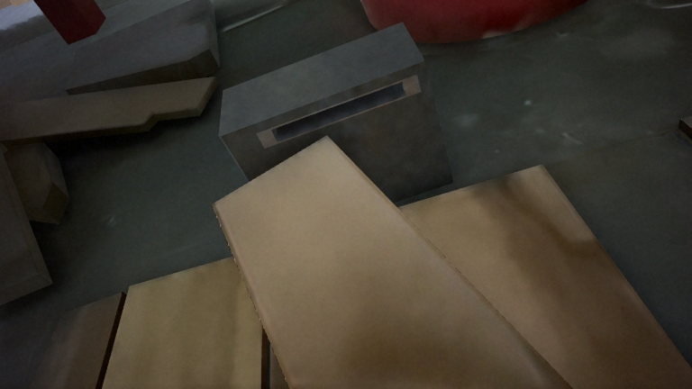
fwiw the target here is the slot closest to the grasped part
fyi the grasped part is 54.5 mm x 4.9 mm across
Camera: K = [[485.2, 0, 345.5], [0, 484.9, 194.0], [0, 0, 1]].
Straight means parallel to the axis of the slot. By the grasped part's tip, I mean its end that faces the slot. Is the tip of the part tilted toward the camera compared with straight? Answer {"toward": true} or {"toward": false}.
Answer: {"toward": false}
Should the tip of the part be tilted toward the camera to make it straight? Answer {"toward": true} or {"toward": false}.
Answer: {"toward": true}
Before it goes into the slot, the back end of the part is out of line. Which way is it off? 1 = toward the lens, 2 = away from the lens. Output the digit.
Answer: 1
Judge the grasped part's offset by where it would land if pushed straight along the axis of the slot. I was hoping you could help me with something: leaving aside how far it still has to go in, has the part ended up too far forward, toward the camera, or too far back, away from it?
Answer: back
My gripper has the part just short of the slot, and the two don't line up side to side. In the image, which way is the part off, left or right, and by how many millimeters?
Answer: Left, 30 mm
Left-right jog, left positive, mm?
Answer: -30 mm
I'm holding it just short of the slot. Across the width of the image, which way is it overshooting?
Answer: To the left.
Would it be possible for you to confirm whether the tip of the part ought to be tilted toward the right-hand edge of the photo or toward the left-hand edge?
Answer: It ought to be tilted toward the right-hand edge.
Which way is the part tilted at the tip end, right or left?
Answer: Left
